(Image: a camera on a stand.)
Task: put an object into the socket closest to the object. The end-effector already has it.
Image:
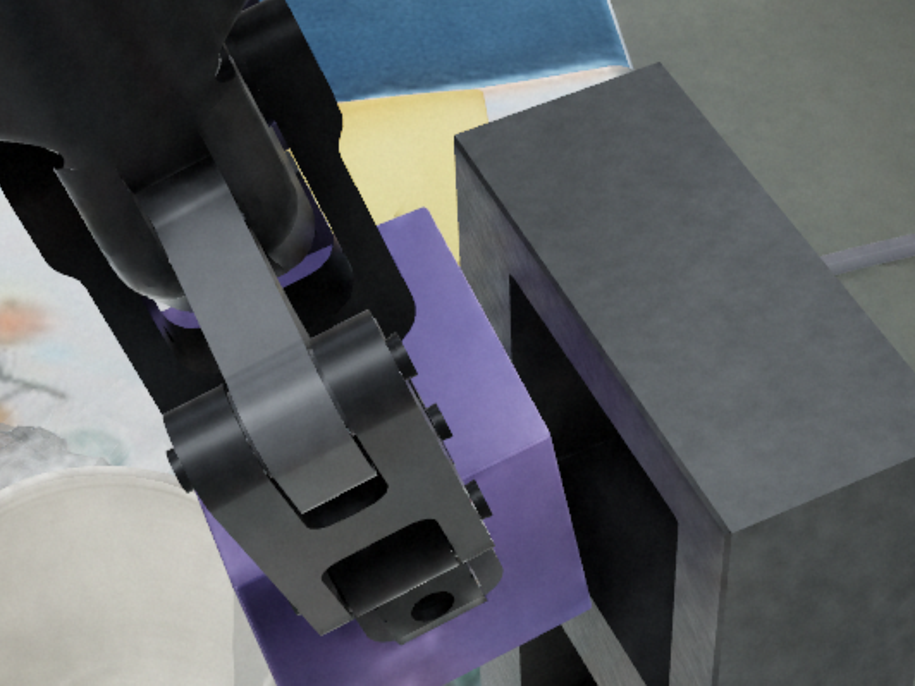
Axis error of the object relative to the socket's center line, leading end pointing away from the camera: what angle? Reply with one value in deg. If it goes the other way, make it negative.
-9.1
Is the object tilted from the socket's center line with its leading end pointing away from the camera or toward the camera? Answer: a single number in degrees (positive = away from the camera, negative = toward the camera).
-9.1
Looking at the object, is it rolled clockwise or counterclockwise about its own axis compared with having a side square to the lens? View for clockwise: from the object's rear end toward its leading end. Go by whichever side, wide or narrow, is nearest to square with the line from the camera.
counterclockwise
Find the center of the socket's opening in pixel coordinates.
(588, 496)
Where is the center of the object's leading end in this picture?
(511, 408)
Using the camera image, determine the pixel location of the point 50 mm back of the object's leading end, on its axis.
(217, 535)
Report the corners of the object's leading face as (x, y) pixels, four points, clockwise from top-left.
(426, 203), (552, 433), (594, 610), (477, 387)
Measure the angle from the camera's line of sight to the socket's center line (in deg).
73.4 degrees
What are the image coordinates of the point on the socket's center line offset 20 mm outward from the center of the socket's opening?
(474, 542)
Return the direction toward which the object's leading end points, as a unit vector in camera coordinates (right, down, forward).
[0.92, -0.39, 0.09]
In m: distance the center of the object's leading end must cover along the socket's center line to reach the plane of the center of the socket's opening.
0.0068 m
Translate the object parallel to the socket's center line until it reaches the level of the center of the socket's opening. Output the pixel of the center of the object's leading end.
(549, 393)
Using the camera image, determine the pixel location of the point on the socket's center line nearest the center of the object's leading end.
(550, 511)
